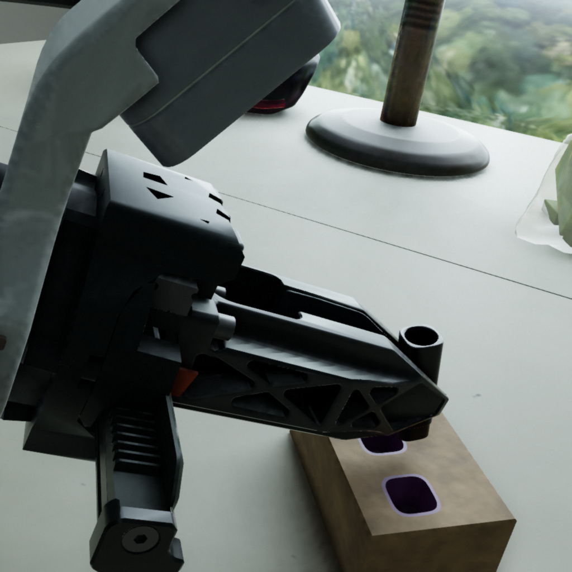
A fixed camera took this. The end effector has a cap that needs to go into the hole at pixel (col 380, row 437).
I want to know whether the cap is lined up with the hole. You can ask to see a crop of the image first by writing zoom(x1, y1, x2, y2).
zoom(300, 280, 550, 530)
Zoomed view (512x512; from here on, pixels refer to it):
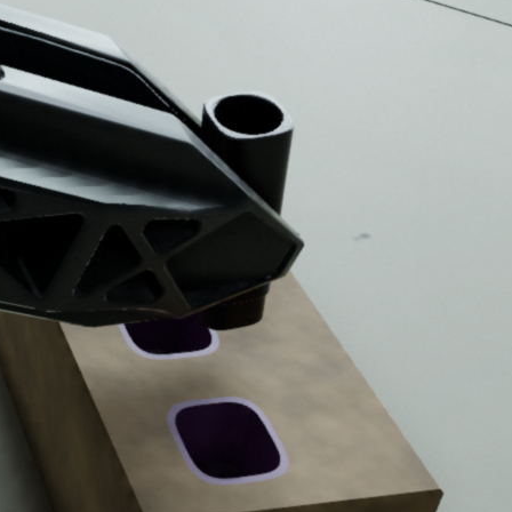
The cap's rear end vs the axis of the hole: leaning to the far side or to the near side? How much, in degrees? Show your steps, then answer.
If it were straight, the cap would be seen about 53° from end-on
It's seen about 49° from end-on
Its rear end leans 53 - 49 = 4° to the near side, so its lower end points to the far side
=> Near side, 4°
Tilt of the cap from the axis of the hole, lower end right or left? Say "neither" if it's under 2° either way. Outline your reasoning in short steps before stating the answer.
Lower end at [224, 307]
30 mm back along its center line: [246, 133]
If it were straight, that would be at [273, 132]
The difference has a component of 25.8 px left
At about 7.75 px/mm, that's 25.8 / 7.75 = 3.3 mm
Its rear end leans asin(3.3 / 30) = 6° that way, so its lower end points right
=> Right
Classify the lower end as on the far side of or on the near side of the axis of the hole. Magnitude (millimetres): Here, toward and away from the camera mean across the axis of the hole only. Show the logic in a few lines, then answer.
Lower end at [224, 307], hole at [164, 322]
Gap along the axis ≈ 7.7 mm
Pushed straight in, it lands at [213, 349]
Its miss has a component of 10.9 px to the near side
Scale that way ≈ 4.35 px/mm
Offset = 10.9 / 4.35 = 2.5 mm
=> Near side, 2.5 mm
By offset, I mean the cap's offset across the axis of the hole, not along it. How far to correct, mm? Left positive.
7.8 mm
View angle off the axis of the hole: 51°
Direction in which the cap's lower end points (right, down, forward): [0.00, 0.87, 0.49]
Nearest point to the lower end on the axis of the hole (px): [174, 281]
